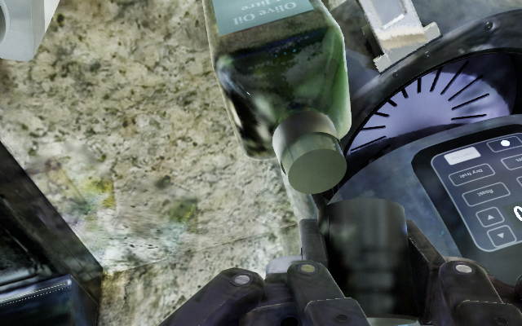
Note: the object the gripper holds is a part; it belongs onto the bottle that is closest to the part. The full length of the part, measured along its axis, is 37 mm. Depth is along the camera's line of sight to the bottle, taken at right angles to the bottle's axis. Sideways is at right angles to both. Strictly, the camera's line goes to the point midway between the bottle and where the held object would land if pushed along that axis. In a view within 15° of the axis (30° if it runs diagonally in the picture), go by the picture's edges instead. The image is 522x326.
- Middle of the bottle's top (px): x=317, y=172
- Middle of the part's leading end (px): x=359, y=213
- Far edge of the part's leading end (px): x=368, y=225
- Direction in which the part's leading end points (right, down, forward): [0.02, -0.90, 0.43]
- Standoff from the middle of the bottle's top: 40 mm
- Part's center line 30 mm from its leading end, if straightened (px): x=392, y=283
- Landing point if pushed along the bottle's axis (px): x=328, y=145
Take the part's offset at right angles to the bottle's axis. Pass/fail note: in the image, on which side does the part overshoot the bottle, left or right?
Right
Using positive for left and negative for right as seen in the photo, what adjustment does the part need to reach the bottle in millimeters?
+9 mm
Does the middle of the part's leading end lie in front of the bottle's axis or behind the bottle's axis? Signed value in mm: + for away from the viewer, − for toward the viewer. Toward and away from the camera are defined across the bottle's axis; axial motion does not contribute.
-12
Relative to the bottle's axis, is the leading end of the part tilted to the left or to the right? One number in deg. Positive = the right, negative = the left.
+18
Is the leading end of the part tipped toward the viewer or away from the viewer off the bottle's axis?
Toward
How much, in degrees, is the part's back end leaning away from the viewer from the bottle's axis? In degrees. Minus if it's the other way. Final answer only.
+19
